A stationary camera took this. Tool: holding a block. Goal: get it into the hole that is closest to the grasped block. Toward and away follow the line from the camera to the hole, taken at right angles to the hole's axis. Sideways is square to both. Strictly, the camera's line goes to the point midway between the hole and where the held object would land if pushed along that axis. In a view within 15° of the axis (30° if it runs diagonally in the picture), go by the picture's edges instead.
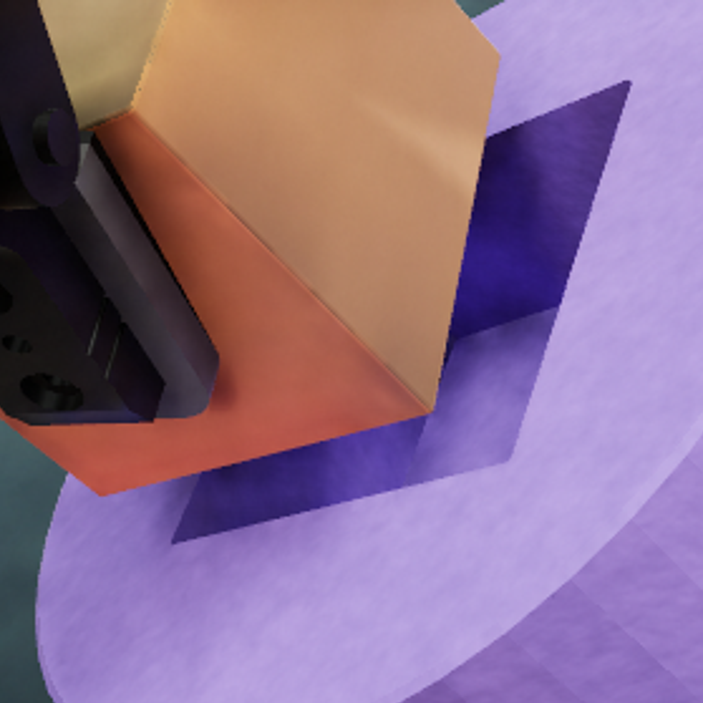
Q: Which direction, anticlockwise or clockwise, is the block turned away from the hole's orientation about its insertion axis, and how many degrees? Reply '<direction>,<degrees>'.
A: anticlockwise,4
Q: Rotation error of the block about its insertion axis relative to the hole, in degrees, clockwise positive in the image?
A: -4
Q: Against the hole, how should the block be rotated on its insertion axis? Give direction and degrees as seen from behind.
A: Clockwise 4°
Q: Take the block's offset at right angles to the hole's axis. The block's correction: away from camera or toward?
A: Toward the camera.
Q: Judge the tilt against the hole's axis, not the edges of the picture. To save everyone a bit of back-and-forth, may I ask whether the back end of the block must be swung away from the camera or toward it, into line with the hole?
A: Away
